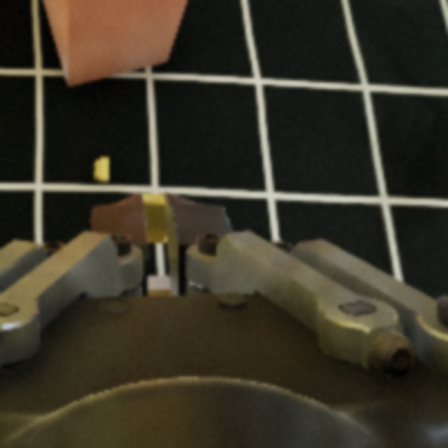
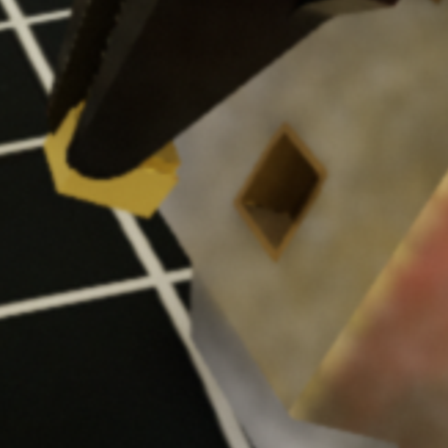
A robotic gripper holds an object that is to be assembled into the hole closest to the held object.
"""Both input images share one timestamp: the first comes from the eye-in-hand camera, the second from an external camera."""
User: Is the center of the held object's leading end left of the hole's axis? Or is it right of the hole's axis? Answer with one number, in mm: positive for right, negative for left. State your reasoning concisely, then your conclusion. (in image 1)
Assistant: Leading end at [152, 239], hole at [156, 298]
Gap along the axis ≈ 16.4 mm
Pushed straight in, it lands at [150, 296]
Its miss has a component of 5.9 px left
Scale that way ≈ 3.6 px/mm
Offset = 5.9 / 3.6 = 1.6 mm
=> -1.6
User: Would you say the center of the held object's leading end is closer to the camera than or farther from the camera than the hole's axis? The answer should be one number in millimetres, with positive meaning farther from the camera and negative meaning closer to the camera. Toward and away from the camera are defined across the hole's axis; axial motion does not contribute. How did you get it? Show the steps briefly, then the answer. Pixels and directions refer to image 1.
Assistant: Image 1: leading end at [152, 239], hole at [156, 298]
Image 2: leading end at [158, 169], hole at [279, 190]
Let g be the gap along the axis, d the offset away from image 1's camera, and s the offset to the right in image 1
s ≈ -1.6 mm
In image 1 it looks 15.3 mm out along the axis: 0.92 g + 0.4 d = 15.3
In image 2 it looks 1.5 mm across the axis (down is positive): 0.83 d - 0.55 s = 1.5
Solving: g = 16.3 mm, d = 0.7 mm
=> 0.7
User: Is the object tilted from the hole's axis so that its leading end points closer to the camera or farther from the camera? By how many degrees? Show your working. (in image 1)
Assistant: If it were straight, the object would be seen about 70° from end-on
It's seen about 70° from end-on
Its back end leans 70 - 70 = 0°
=> 0 degrees
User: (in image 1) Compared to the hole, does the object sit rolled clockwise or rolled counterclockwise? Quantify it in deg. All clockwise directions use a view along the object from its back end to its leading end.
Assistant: 11 degrees clockwise
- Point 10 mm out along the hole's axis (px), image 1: [157, 263]
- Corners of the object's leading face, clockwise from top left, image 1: [139, 233], [166, 235], [165, 245], [137, 243]
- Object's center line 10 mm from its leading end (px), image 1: [153, 204]
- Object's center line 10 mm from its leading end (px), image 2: [80, 146]
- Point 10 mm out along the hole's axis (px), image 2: [205, 168]
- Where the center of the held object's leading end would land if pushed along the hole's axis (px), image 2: [280, 204]
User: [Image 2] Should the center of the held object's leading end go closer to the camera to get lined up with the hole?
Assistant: No
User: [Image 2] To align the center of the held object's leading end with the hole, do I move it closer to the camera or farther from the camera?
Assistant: Farther
